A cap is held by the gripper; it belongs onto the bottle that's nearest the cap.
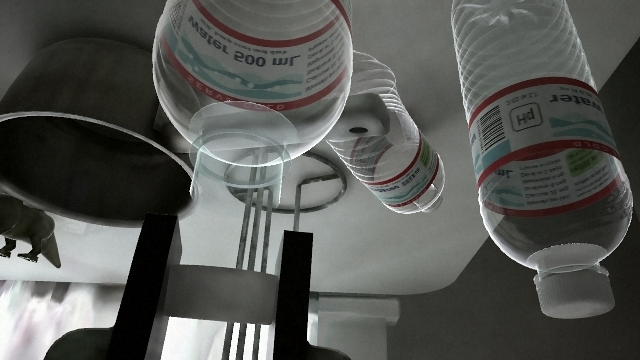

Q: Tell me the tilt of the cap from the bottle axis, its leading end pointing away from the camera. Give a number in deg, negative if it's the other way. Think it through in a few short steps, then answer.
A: If it were straight, the cap would be seen about 70° from end-on
It's seen about 85° from end-on
Its tail end leans 85 - 70 = 15° away from the camera, so its leading end points towards the camera
Answer: -15
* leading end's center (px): [225, 272]
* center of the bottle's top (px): [240, 163]
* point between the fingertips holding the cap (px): [230, 237]
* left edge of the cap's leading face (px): [167, 266]
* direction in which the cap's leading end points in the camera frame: [0.08, -0.95, 0.29]
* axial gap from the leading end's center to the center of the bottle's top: 32.1 mm
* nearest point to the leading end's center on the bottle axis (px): [224, 272]
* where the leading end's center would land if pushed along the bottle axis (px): [240, 163]
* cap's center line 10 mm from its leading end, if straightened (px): [219, 313]
